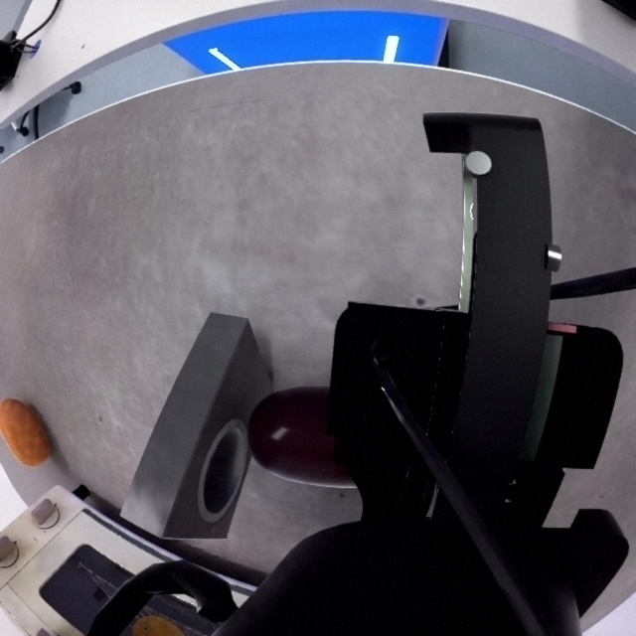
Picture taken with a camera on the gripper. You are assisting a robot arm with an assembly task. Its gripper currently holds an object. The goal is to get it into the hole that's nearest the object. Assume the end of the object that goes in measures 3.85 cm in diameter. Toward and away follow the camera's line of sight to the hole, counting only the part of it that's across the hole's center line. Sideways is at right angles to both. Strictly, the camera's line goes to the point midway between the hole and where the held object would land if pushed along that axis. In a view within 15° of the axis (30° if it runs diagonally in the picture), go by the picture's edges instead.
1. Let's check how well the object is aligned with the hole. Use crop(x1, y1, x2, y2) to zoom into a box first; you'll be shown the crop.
crop(120, 240, 450, 570)
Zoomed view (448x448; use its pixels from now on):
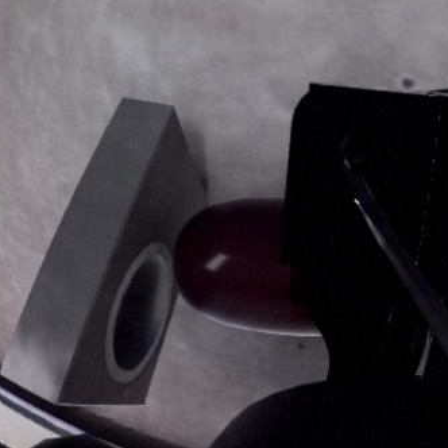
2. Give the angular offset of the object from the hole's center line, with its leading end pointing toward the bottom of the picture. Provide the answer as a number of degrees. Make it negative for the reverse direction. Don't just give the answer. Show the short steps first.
Leading end at (175, 253)
30 mm back along its center line: (267, 267)
If it were straight, that would be at (266, 274)
The difference has a component of 7.7 px toward the top of the picture
At about 3.15 px/mm, that's 7.7 / 3.15 = 2.4 mm
Its rear end leans asin(2.4 / 30) = 5° that way, so its leading end points toward the bottom of the picture
Final answer: 5
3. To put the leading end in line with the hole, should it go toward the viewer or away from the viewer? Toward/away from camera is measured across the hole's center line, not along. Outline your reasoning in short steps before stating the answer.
Leading end at (175, 253), hole at (143, 313)
Gap along the axis ≈ 4.1 mm
Pushed straight in, it lands at (164, 250)
Its miss has a component of 3.1 px away from the viewer
Scale that way ≈ 1.09 px/mm
Offset = 3.1 / 1.09 = 2.8 mm
Final answer: Toward
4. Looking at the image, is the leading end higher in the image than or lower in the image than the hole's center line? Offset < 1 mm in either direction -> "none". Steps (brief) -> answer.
Leading end at (175, 253), hole at (143, 313)
Gap along the axis ≈ 4.1 mm
Pushed straight in, it lands at (164, 250)
Its miss has a component of 66.8 px toward the top of the picture
Scale that way ≈ 3.04 px/mm
Offset = 66.8 / 3.04 = 22.0 mm
Final answer: Higher
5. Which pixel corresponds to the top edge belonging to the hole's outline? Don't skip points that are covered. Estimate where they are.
(159, 255)
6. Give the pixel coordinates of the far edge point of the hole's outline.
(163, 315)
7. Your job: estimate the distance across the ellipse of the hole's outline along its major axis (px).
120 px
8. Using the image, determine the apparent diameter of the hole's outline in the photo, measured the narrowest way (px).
45 px
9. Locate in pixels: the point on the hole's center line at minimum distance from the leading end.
(155, 317)
